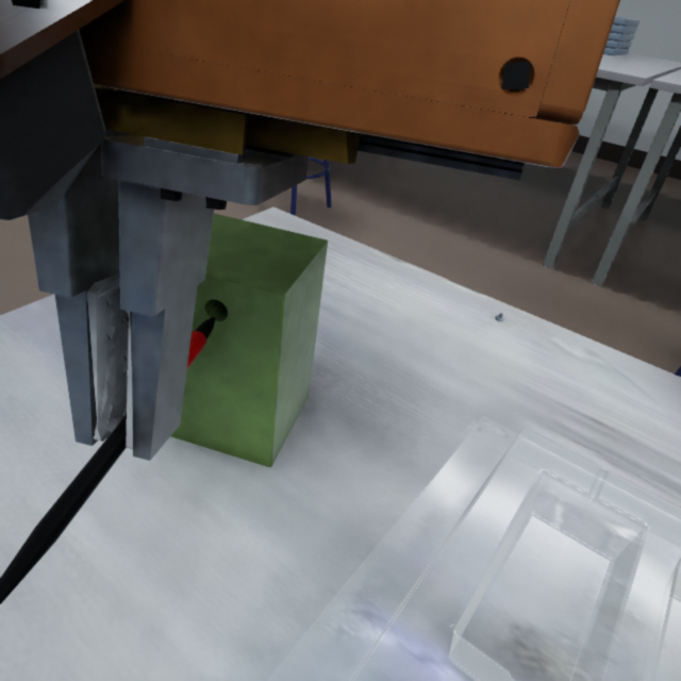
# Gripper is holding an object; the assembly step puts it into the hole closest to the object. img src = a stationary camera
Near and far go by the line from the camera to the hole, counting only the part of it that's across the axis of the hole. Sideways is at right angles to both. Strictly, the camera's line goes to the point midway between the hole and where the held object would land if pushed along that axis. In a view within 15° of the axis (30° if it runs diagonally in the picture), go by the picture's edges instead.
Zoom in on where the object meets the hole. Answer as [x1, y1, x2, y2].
[170, 250, 280, 360]
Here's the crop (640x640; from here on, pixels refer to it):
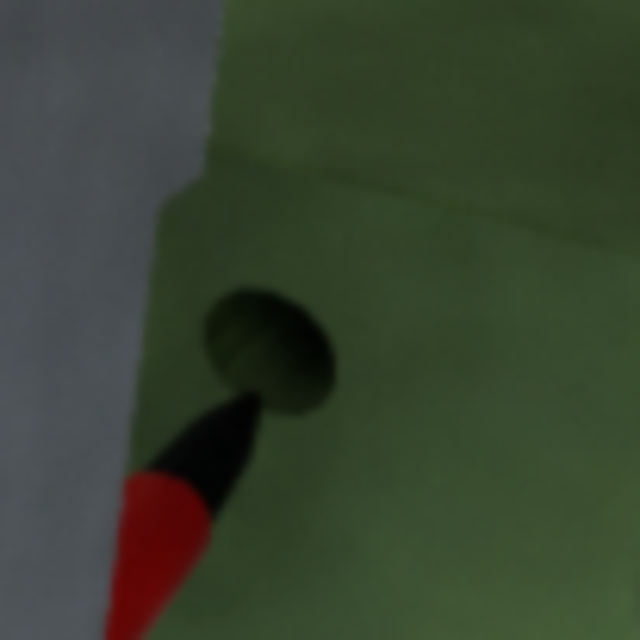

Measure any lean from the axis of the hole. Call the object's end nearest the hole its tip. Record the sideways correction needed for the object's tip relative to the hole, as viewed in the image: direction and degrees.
Right, 4°

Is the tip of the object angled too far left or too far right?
Too far left

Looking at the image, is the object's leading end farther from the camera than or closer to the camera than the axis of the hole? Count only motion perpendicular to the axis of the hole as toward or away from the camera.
farther

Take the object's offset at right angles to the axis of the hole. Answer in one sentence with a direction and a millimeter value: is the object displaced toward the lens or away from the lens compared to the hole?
It is displaced 1.9 mm away from the lens.

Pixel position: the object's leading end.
[253, 399]

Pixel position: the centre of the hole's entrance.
[269, 353]

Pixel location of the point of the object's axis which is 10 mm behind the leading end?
[181, 492]

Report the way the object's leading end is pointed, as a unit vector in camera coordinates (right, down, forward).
[0.20, -0.54, 0.82]

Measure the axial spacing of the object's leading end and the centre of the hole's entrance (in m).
0.0016

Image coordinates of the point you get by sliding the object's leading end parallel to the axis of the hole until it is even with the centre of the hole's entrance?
[267, 385]

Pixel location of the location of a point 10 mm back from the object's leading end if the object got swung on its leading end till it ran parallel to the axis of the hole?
[168, 488]
